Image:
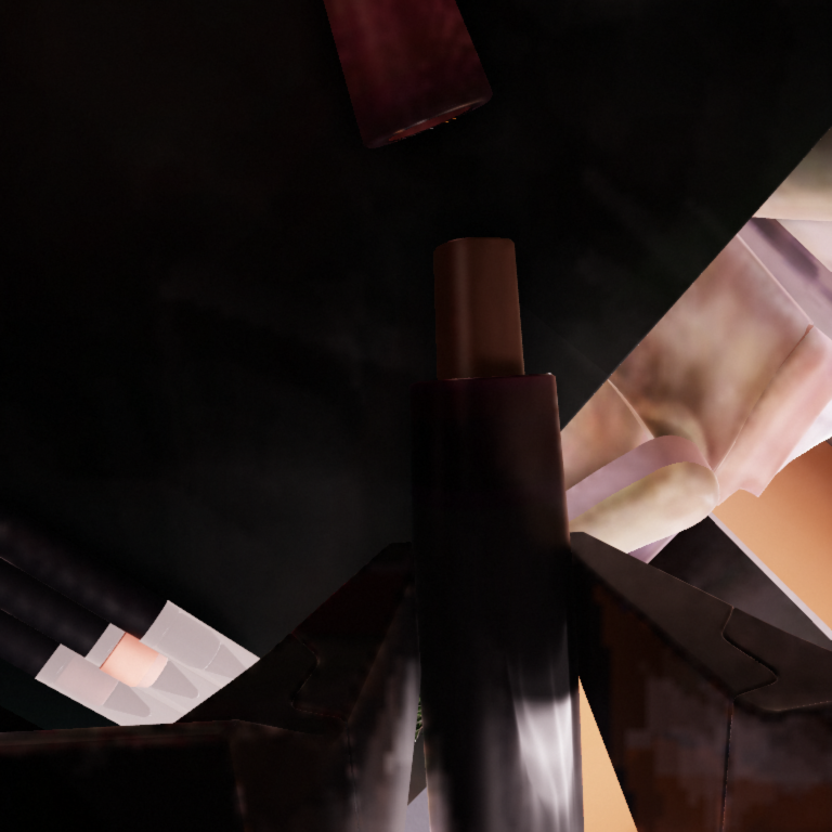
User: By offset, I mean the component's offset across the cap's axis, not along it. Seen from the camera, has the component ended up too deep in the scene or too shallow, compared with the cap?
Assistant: Too shallow

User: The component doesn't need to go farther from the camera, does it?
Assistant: Yes, it does.

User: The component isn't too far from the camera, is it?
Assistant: No, it isn't.

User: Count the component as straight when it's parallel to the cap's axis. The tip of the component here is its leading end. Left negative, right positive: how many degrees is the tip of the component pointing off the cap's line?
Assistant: 15°

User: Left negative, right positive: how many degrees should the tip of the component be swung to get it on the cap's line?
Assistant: -15°

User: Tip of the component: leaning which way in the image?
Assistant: Right

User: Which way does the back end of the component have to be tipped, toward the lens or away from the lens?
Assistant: Away from the lens
